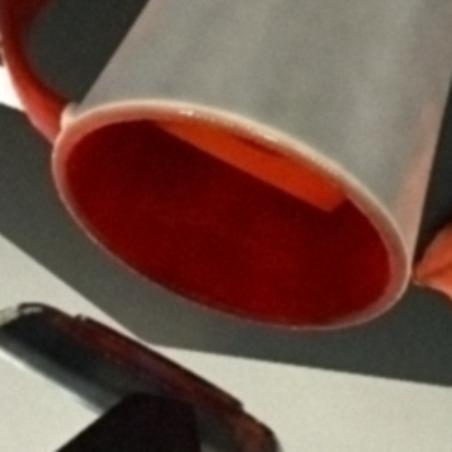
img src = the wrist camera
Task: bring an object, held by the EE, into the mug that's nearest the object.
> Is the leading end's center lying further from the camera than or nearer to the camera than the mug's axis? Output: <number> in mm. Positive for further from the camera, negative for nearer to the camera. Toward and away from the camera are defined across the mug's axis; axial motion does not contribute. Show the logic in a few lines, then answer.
Leading end at x=161, y=359, mug at x=216, y=245
Gap along the axis ≈ 31.6 mm
Pushed straight in, it lands at x=207, y=250
Its miss has a component of 7.4 px further from the camera
Scale that way ≈ 1.79 px/mm
Offset = 7.4 / 1.79 = 4.1 mm
Final answer: 4.1

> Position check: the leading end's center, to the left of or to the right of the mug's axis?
Left

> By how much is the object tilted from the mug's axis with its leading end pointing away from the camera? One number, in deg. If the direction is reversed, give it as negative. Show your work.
If it were straight, the object would be seen about 76° from end-on
It's seen about 88° from end-on
Its rear end leans 88 - 76 = 12° further from the camera, so its leading end points nearer to the camera
Final answer: -12

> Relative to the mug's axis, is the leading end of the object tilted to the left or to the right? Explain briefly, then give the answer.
Leading end at x=161, y=359
10 mm back along its center line: x=141, y=394
If it were straight, that would be at x=145, y=396
The difference has a component of 4.3 px to the left
At about 4.05 px/mm, that's 4.3 / 4.05 = 1.1 mm
Its rear end leans asin(1.1 / 10) = 6° that way, so its leading end points to the right
Final answer: Right
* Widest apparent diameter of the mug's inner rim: 345 px
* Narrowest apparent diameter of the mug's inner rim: 166 px
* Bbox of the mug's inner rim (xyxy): [64, 123, 390, 325]
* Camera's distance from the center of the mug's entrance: 14.8 cm
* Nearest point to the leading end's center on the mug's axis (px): x=169, y=358
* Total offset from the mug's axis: 4.4 mm
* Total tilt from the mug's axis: 13°
